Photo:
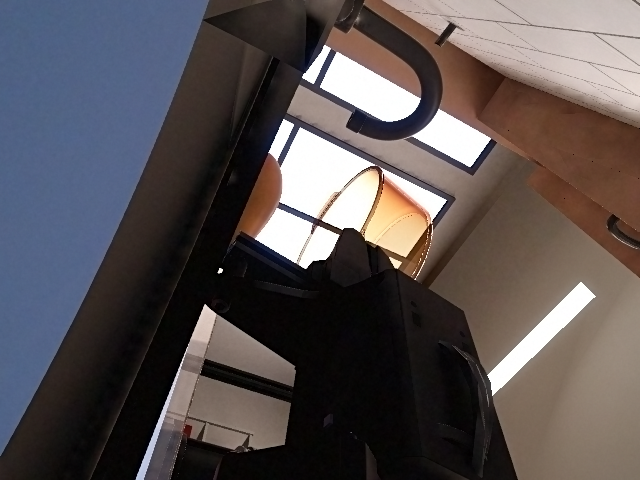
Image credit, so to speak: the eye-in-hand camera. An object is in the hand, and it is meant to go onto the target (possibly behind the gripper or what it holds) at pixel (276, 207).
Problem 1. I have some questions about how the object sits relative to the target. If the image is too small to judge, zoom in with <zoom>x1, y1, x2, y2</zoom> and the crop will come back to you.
<zoom>190, 130, 400, 340</zoom>
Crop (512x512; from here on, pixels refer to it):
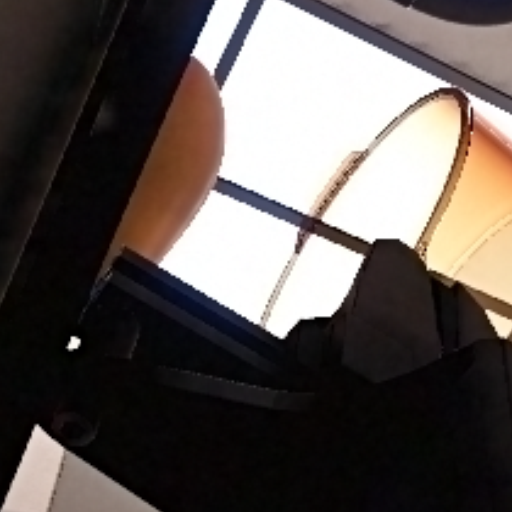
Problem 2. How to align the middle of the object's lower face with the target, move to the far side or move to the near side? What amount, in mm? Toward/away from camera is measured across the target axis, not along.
Unclear from this view: probably between 22 mm to the near side and 6 mm to the near side. I'd look again from closer, or from another side.
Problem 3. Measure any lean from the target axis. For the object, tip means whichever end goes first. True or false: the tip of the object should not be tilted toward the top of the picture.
True
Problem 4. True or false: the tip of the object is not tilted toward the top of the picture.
False
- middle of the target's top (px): (209, 188)
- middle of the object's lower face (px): (345, 246)
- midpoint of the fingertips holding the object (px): (396, 297)
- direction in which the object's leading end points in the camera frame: [-0.82, -0.51, -0.25]
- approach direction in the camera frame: [-0.89, -0.38, -0.25]
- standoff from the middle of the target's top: 34 mm
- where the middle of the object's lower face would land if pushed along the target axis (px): (204, 185)
